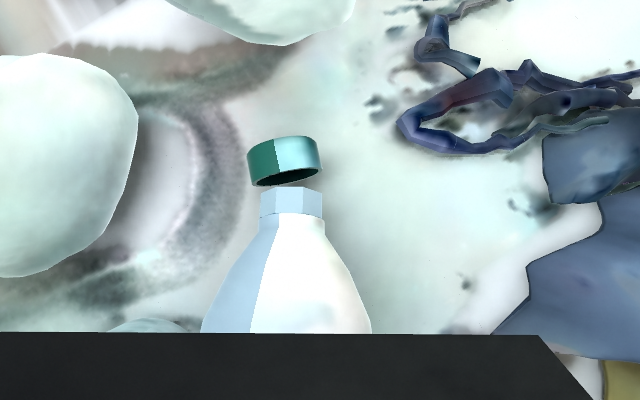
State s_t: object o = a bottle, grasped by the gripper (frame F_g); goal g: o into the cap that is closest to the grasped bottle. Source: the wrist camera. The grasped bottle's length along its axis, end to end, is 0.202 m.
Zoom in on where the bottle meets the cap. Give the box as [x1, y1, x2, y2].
[160, 130, 430, 400]
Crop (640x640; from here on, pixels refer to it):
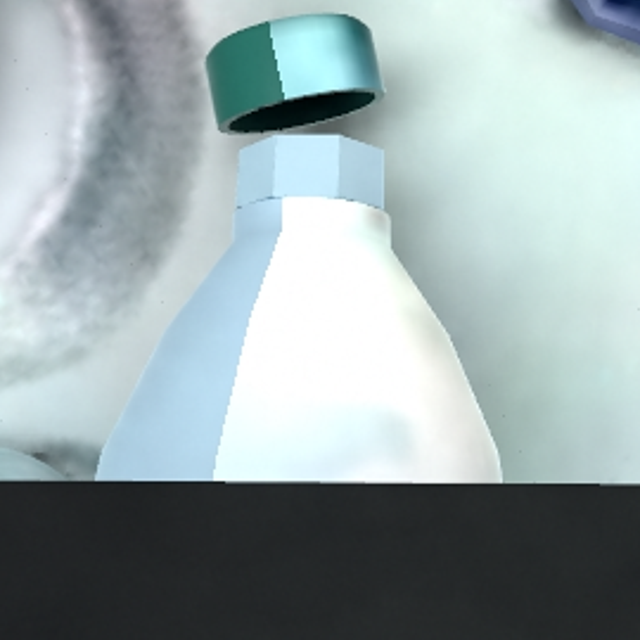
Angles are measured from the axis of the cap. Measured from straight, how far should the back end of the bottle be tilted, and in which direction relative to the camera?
13.2°, away from the camera
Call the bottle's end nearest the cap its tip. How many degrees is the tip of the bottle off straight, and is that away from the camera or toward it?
13.2°, away from the camera
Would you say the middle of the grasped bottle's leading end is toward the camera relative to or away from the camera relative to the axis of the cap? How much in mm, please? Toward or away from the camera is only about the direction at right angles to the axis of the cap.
Hard to tell from this view: somewhere between 10 mm toward and 2 mm away. I'd look again from closer, or from another side.
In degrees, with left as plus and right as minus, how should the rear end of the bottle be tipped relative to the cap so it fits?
-13.6°
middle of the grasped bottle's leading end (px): (314, 159)
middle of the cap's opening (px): (303, 113)
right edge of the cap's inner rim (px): (377, 97)
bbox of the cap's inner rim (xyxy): [228, 91, 375, 132]
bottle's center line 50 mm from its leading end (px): (304, 437)
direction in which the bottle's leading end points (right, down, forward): [0.00, -0.95, 0.32]
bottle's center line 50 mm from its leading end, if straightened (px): (372, 420)
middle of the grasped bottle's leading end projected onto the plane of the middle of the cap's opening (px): (302, 108)
